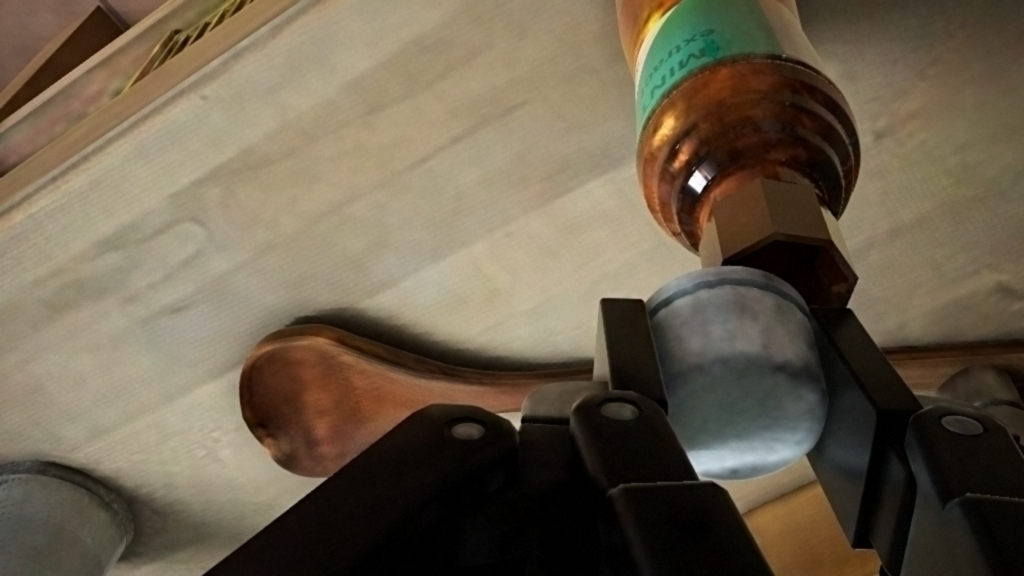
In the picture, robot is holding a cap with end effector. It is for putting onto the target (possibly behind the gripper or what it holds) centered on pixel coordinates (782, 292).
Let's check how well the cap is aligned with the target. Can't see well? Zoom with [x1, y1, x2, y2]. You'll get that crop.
[510, 106, 980, 576]
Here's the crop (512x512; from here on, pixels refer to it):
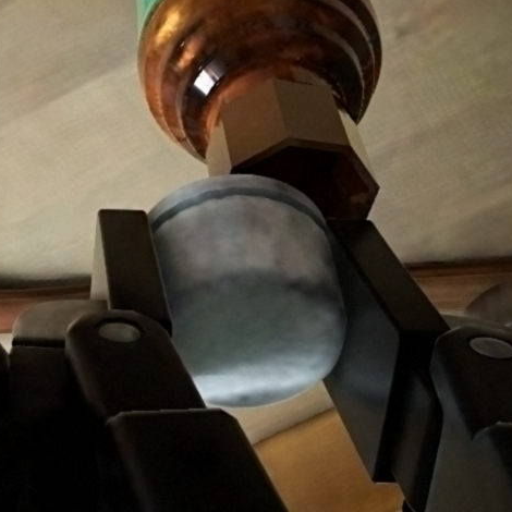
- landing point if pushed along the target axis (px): (225, 229)
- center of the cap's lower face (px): (228, 250)
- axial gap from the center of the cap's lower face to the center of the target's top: 5 mm
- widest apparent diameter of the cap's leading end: 198 px
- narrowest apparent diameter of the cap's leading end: 146 px
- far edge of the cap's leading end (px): (246, 318)
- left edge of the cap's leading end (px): (133, 270)

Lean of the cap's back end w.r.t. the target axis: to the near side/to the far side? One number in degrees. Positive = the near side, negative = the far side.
-1
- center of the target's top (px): (296, 202)

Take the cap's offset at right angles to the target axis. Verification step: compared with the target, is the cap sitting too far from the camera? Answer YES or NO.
YES

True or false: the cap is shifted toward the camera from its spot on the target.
False
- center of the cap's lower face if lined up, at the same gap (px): (302, 223)
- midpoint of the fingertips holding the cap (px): (226, 273)
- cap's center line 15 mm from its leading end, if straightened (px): (241, 319)
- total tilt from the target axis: 1°
